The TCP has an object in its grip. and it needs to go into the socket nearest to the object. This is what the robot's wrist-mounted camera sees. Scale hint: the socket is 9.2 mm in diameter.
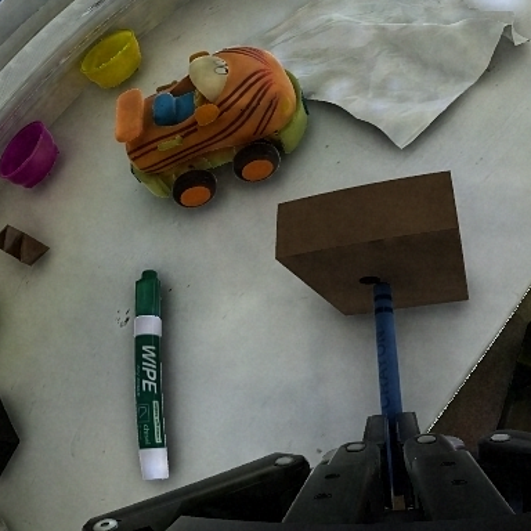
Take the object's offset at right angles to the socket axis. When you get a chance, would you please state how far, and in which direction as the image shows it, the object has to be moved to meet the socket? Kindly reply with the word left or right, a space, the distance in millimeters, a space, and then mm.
left 5 mm
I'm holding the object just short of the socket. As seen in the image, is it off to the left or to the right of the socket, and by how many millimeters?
To the right, 5 mm
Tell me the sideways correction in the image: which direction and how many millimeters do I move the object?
Left, 5 mm
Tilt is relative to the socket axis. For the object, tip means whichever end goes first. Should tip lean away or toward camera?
toward
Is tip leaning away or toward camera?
away
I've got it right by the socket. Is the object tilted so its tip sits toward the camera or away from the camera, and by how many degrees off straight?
Tip away from the camera, 10°
